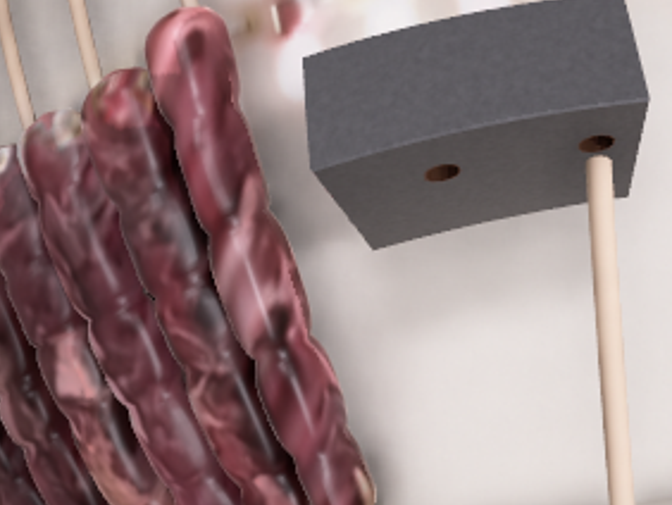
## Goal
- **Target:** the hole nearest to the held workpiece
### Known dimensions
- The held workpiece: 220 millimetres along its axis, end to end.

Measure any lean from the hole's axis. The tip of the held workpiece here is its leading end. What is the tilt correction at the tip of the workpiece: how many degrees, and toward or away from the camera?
5.4° away from the camera

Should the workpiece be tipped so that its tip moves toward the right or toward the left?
Its tip should move toward the left.

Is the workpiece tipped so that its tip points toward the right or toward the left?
Its tip points toward the right.

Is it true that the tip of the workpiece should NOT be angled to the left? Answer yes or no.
no
